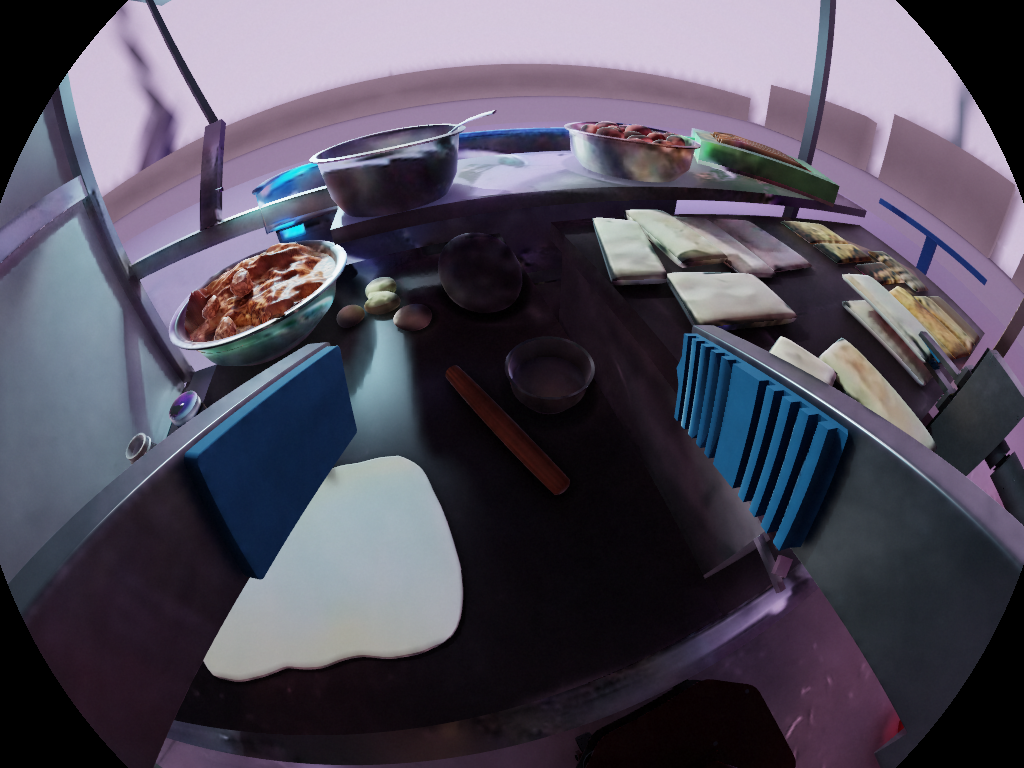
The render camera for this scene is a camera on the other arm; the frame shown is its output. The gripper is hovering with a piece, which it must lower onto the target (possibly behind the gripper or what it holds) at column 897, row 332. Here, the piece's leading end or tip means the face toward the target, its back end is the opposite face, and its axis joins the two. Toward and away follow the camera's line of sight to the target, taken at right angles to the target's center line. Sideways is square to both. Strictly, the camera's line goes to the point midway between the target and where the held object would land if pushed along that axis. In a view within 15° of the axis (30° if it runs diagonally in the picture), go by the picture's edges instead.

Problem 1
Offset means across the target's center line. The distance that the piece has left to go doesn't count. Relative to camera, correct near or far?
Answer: Far
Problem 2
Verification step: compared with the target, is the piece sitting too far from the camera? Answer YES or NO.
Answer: NO
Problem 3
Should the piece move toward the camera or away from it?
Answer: away
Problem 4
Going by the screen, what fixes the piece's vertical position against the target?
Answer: Bring it lower
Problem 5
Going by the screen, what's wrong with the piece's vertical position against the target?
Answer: It's high
